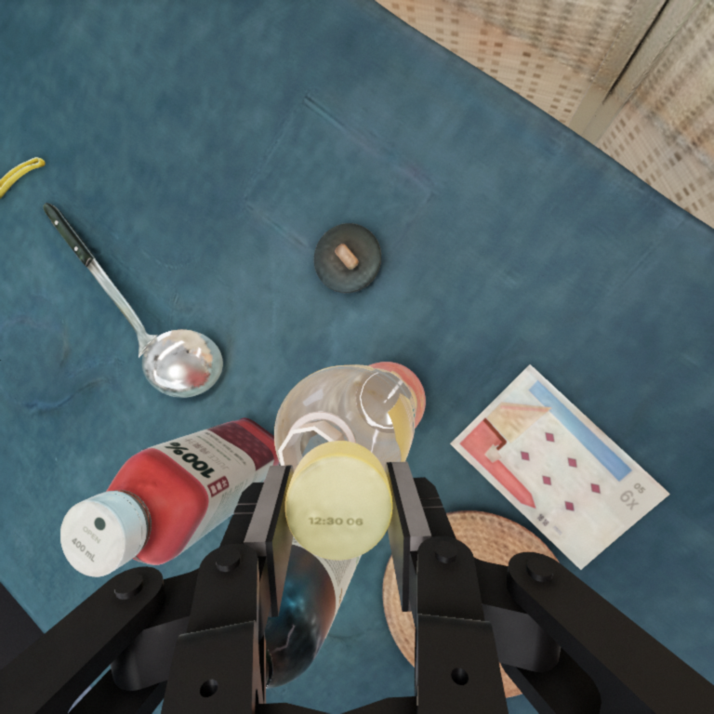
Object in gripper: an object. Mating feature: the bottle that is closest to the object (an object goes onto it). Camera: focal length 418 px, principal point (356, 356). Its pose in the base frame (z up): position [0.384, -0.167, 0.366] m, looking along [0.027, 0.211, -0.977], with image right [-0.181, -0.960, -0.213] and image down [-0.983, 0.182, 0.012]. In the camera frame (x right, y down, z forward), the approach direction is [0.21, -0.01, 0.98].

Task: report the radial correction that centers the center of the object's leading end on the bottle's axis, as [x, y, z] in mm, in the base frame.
[5.5, 18.0, 0.0]

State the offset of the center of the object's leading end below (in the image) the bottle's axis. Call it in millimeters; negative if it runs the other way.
2.1

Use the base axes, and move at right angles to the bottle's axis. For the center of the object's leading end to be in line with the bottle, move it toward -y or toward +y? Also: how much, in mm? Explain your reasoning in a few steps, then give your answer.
Move to the right ≈ -18.7 mm, along [-0.18, -0.98, 0.00]
Move toward the bottom of the picture ≈ -2.1 mm, along [-0.98, 0.18, 0.00]
y: -18.7 × -0.98 + -2.1 × 0.18 = 17.9 mm
=> +y, 17.9 mm

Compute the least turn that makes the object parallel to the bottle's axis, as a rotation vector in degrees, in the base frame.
[-14, 4, 0]

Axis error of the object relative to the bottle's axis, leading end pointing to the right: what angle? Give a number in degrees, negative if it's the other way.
-14

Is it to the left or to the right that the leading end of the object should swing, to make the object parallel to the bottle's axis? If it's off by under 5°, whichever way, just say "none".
right

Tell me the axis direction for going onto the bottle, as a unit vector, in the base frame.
[0.00, 0.00, -1.00]

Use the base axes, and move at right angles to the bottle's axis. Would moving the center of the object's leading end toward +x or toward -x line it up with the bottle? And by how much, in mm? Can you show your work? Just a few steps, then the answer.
Move to the right ≈ -18.7 mm, along [-0.18, -0.98, 0.00]
Move toward the bottom of the picture ≈ -2.1 mm, along [-0.98, 0.18, 0.00]
x: -18.7 × -0.18 + -2.1 × -0.98 = 5.4 mm
=> +x, 5.4 mm

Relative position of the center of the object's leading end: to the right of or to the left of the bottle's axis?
right

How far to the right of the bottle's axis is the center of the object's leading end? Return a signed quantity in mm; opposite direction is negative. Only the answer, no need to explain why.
18.7

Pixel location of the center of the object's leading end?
(339, 487)

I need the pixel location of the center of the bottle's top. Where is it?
(308, 458)

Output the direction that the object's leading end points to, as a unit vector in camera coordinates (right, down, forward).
[-0.03, -0.03, 1.00]

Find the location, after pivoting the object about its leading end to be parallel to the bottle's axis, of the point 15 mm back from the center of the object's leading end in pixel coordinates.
(326, 504)

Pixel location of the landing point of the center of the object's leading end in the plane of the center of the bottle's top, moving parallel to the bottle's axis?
(356, 466)

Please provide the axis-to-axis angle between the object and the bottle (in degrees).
14°
